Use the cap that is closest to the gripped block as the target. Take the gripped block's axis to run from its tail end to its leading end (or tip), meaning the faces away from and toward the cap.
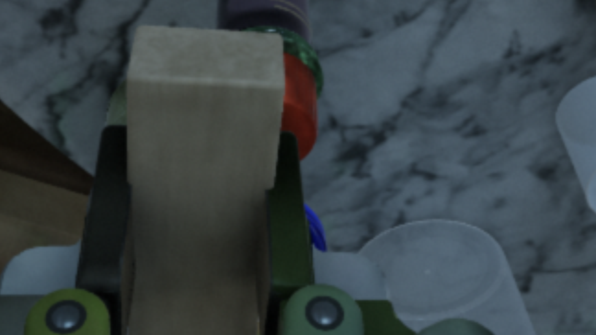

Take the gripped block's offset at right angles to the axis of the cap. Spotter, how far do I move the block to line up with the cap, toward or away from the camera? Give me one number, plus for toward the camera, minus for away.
-7.8 mm
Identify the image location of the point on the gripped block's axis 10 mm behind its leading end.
(199, 224)
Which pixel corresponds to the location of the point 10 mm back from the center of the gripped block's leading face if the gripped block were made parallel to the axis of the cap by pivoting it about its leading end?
(199, 225)
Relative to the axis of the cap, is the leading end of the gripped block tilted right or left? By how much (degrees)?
1° left
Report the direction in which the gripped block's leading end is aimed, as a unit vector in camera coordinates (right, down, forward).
[-0.02, -0.56, 0.83]
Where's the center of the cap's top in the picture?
(265, 136)
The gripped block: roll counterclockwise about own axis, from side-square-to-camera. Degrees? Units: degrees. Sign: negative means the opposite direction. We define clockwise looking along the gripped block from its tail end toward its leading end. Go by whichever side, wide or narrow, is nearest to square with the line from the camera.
-1
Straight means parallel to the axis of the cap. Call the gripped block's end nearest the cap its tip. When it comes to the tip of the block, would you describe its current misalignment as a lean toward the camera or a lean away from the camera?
Away
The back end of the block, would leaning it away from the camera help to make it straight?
Yes
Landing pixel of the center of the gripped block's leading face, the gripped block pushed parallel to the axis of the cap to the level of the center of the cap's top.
(205, 108)
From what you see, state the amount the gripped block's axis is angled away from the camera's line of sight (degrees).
44
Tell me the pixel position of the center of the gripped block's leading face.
(201, 185)
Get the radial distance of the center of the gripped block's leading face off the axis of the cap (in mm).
15.2
